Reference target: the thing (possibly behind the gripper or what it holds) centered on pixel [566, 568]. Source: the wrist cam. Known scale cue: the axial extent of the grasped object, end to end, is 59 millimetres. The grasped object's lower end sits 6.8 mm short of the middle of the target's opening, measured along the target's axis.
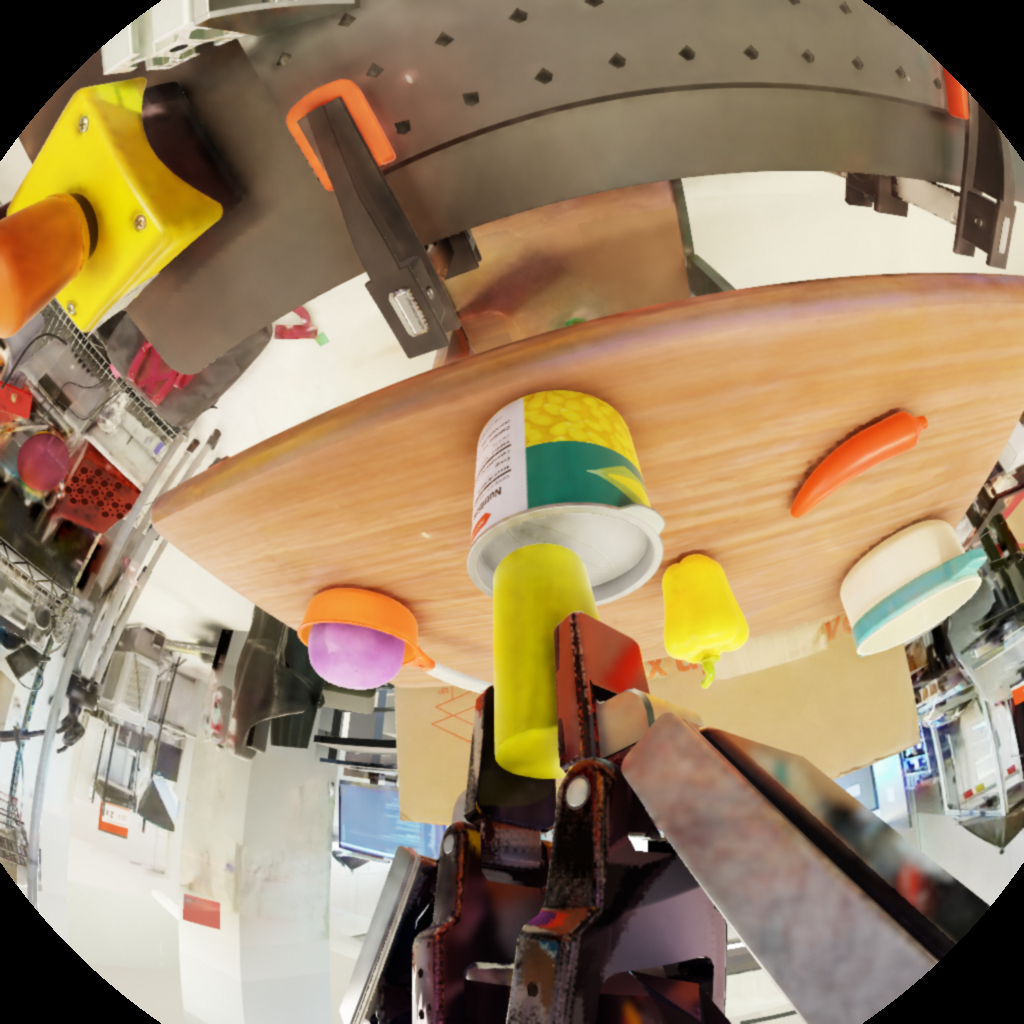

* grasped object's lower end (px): [540, 580]
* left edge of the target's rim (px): [478, 574]
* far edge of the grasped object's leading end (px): [544, 612]
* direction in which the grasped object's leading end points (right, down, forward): [-0.03, -0.54, 0.84]
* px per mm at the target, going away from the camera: 1.5
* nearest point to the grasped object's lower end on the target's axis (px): [567, 586]
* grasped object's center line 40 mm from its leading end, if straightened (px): [545, 705]
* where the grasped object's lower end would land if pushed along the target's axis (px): [539, 562]
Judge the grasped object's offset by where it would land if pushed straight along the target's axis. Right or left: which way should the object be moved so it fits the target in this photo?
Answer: right
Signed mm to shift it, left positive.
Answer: -9 mm
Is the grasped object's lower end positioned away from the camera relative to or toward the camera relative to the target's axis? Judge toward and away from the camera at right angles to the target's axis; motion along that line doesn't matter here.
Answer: toward
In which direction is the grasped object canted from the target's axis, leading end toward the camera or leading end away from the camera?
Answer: away
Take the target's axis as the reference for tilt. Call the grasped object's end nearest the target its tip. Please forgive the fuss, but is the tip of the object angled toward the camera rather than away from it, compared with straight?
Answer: No
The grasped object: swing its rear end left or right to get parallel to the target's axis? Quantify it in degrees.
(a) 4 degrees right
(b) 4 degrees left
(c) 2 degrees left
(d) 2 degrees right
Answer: b
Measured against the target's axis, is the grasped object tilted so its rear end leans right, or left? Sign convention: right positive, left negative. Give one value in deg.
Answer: 4
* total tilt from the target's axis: 19 degrees
